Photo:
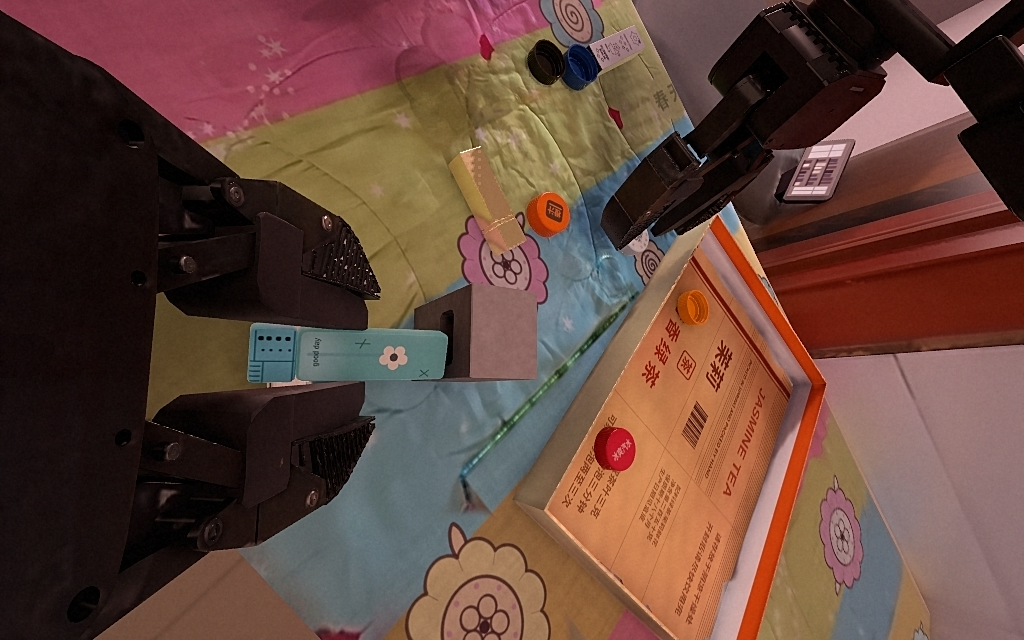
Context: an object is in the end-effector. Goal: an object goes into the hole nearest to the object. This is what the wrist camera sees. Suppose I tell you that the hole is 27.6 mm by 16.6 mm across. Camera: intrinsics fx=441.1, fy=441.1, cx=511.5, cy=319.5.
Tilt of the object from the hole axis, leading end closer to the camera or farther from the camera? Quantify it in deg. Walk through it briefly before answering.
If it were straight, the object would be seen about 66° from end-on
It's seen about 68° from end-on
Its rear end leans 68 - 66 = 2° farther from the camera, so its leading end points closer to the camera
So: 2° closer
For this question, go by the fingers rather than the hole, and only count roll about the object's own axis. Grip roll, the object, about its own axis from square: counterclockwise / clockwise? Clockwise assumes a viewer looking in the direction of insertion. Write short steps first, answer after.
Across its leading end, its midline runs from (440, 376) to (446, 333)
Square in the fingers, that would run from (442, 377) to (444, 332)
So it's rolled about 15° clockwise
So: Clockwise
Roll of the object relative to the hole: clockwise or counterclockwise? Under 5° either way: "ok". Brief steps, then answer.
Across its leading end, its midline runs from (440, 376) to (446, 333)
Matched to the hole, that would run from (443, 377) to (443, 332)
So it's rolled about 19° clockwise
So: Clockwise
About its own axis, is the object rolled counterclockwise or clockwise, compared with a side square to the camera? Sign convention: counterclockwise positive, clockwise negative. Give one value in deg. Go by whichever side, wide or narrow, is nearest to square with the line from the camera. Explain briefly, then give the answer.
Across its leading end, its midline runs from (440, 376) to (446, 333)
Square to the camera, that would run from (442, 377) to (444, 332)
So it's rolled about 15° clockwise
So: -15
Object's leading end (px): (443, 354)
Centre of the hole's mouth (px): (446, 338)
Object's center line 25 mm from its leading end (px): (392, 354)
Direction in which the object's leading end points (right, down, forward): [0.86, 0.05, 0.51]
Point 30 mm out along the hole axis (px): (386, 333)
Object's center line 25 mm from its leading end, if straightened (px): (393, 352)
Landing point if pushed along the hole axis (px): (446, 355)
